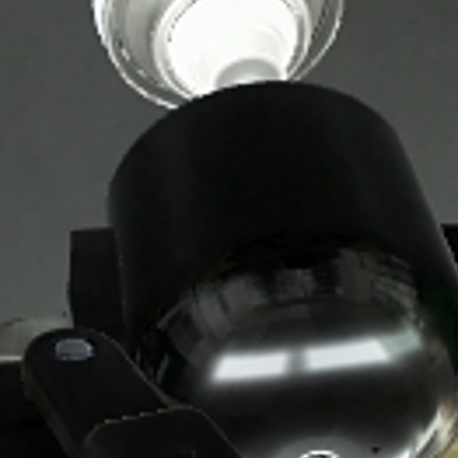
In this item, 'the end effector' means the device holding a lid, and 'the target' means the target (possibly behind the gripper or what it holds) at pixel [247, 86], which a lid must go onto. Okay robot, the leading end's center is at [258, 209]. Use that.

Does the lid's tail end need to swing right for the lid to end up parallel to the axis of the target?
yes

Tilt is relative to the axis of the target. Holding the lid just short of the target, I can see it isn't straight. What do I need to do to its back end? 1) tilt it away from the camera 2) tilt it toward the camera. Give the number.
1

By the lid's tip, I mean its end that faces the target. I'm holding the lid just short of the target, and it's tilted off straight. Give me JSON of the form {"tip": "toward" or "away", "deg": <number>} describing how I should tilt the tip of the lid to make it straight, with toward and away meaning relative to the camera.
{"tip": "toward", "deg": 4}

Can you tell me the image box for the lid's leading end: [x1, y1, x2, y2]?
[104, 79, 414, 316]

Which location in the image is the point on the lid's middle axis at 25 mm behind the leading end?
[282, 314]

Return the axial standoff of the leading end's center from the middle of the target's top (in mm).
28.5

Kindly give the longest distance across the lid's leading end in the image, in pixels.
312

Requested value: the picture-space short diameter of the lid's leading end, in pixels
232

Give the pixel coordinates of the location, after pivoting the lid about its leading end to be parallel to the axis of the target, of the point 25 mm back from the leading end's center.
[291, 319]

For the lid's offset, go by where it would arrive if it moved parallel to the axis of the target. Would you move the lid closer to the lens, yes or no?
Yes

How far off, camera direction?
3.6 mm too far from the camera.

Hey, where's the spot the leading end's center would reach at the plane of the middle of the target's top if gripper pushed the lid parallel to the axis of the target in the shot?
[227, 108]
